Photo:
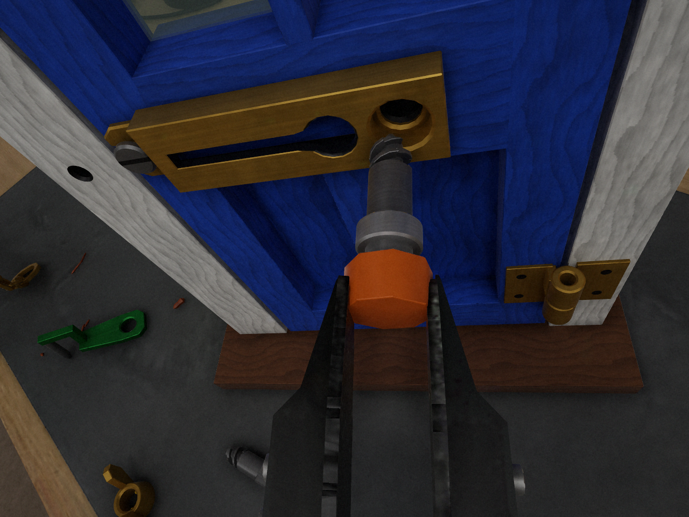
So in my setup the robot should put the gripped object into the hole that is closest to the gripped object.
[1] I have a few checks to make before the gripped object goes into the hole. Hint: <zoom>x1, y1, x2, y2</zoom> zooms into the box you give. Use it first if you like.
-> <zoom>280, 80, 500, 300</zoom>
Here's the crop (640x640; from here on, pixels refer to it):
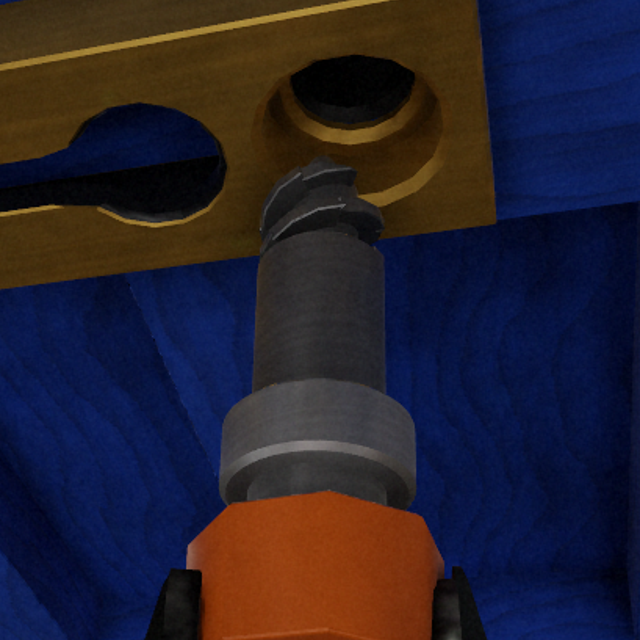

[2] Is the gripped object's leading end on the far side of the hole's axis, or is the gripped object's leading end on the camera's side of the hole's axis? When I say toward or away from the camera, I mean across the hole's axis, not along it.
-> Far side

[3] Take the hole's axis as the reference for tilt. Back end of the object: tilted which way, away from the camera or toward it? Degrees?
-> Away from the camera, 4°

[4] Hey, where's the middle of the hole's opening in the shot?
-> (351, 134)

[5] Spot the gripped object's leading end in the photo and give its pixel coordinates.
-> (322, 161)

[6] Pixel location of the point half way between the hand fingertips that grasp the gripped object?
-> (315, 565)

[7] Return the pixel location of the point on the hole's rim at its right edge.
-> (444, 133)

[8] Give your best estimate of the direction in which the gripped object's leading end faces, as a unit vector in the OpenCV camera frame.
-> [0.06, -0.89, 0.46]

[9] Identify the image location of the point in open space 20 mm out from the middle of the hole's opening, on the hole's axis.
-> (349, 289)

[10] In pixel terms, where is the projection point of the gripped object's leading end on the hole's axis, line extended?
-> (351, 140)

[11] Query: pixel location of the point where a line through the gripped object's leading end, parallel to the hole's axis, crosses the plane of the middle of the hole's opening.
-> (322, 155)

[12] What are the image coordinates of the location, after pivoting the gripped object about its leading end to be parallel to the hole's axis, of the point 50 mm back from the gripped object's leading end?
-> (309, 606)
